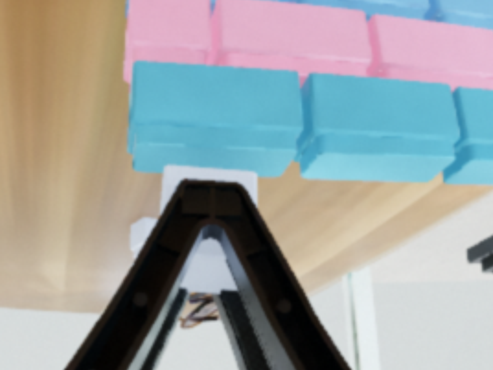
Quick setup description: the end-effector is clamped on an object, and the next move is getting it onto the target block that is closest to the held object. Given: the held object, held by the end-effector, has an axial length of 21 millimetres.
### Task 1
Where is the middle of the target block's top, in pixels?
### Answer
[213, 162]
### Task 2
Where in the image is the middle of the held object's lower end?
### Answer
[206, 193]
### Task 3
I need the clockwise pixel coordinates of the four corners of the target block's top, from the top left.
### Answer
[135, 143], [300, 150], [280, 178], [131, 172]
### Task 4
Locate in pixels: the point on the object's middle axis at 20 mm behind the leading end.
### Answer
[203, 272]
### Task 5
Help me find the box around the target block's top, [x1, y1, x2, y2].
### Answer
[131, 143, 300, 178]
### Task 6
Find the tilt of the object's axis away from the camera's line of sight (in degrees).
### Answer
56.3°
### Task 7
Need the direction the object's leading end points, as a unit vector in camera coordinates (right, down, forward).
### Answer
[0.03, -0.76, 0.64]
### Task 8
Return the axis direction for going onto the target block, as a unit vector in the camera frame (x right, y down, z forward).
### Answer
[-0.02, -0.90, 0.44]
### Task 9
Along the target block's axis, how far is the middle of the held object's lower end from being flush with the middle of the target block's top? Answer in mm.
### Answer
9.2 mm
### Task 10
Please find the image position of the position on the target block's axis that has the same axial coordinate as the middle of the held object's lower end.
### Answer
[214, 199]
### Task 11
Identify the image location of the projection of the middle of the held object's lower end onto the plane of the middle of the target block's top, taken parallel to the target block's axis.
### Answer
[206, 155]
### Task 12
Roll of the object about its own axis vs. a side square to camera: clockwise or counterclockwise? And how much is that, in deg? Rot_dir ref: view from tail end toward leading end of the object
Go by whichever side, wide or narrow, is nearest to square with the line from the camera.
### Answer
clockwise, 3.9°
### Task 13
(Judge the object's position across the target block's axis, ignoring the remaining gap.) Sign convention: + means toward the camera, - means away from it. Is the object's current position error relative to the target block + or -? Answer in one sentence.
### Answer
The error is +.
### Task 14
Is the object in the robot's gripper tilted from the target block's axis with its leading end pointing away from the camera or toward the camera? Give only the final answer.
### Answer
away
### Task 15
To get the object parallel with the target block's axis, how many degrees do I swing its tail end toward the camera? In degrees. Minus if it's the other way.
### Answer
-14.0
